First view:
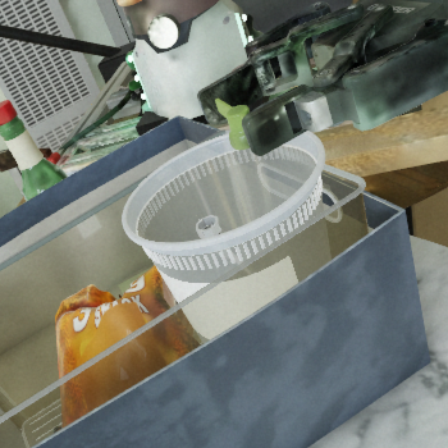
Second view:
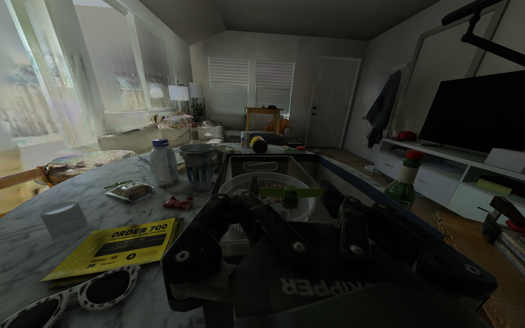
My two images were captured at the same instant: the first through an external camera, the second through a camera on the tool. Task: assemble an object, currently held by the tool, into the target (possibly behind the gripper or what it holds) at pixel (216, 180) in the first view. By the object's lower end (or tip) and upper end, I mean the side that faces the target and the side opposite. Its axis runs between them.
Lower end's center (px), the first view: x=246, y=144
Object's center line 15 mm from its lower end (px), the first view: x=239, y=121
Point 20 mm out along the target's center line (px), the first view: x=204, y=148
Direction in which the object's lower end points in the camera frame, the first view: [0.37, 0.72, 0.59]
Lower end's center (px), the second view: x=289, y=205
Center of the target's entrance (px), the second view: x=266, y=190
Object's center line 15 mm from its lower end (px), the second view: x=290, y=193
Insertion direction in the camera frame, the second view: [-0.04, 0.93, 0.35]
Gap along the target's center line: 0 mm
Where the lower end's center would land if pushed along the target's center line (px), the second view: x=289, y=205
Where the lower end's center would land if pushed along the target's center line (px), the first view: x=246, y=144
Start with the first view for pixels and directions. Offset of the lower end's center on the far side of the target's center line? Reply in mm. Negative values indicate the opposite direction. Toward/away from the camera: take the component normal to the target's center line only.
29
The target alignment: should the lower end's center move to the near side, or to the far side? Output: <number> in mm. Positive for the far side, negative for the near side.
-29
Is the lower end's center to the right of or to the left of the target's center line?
Right
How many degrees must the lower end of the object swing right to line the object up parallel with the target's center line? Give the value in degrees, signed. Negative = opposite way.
1
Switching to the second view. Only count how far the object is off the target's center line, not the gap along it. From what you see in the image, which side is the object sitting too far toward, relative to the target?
The right
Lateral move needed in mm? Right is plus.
-27 mm
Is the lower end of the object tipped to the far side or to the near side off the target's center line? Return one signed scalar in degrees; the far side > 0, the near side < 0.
1
